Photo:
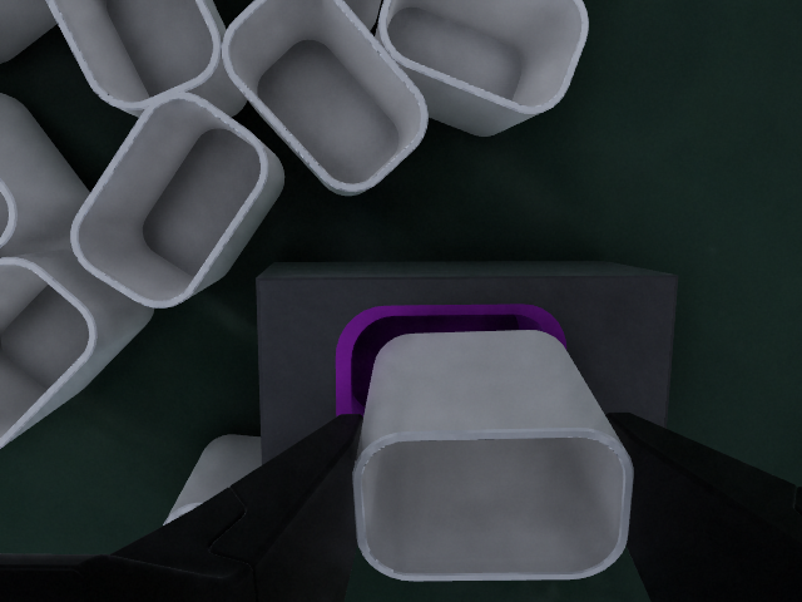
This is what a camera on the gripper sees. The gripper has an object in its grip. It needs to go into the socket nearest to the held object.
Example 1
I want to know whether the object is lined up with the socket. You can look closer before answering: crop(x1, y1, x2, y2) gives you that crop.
crop(290, 210, 680, 600)
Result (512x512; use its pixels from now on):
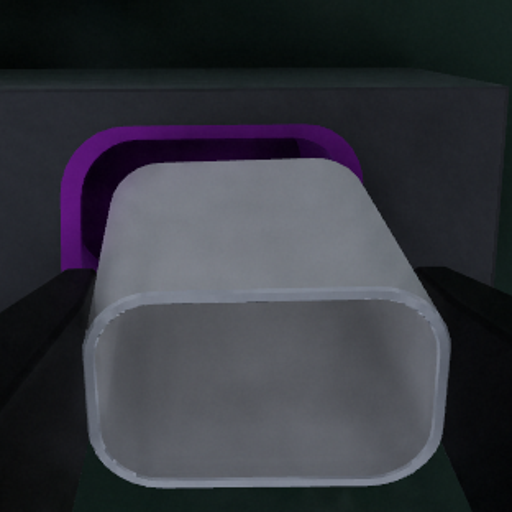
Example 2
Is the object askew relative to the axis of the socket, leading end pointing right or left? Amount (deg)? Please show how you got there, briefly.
Leading end at (237, 234)
30 mm back along its center line: (254, 336)
If it were straight, that would be at (289, 302)
The difference has a component of 32.0 px left
At about 7.45 px/mm, that's 32.0 / 7.45 = 4.3 mm
Its tail end leans asin(4.3 / 30) = 8° that way, so its leading end points right
Answer: Right, 8°
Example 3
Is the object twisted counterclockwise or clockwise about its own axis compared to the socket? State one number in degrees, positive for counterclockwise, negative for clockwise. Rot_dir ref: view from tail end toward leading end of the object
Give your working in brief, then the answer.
Across its leading end, its midline runs from (112, 238) to (365, 231)
Matched to the socket, that would run from (111, 231) to (364, 238)
So it's rolled about 3° counterclockwise
Answer: 3
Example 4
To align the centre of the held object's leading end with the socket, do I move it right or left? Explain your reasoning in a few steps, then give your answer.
Leading end at (237, 234), socket at (214, 227)
Gap along the axis ≈ 5.2 mm
Pushed straight in, it lands at (231, 225)
Its miss has a component of 16.6 px right
Scale that way ≈ 5.63 px/mm
Offset = 16.6 / 5.63 = 2.9 mm
Answer: Left
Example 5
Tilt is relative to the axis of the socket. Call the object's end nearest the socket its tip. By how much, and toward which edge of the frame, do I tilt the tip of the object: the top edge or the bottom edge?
9° toward the bottom edge
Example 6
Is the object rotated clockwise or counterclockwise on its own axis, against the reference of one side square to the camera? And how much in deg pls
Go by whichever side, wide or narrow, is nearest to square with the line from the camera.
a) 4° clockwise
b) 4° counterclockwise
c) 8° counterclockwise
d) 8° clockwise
d
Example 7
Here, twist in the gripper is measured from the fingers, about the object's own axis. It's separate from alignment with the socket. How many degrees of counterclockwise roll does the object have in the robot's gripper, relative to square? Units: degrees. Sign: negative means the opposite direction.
1
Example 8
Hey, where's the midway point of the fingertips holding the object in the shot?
(237, 305)
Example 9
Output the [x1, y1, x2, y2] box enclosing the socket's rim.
[80, 137, 343, 315]
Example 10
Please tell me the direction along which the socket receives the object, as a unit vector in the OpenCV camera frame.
[-0.11, -0.15, 0.98]
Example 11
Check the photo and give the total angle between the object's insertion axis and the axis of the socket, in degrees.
12°
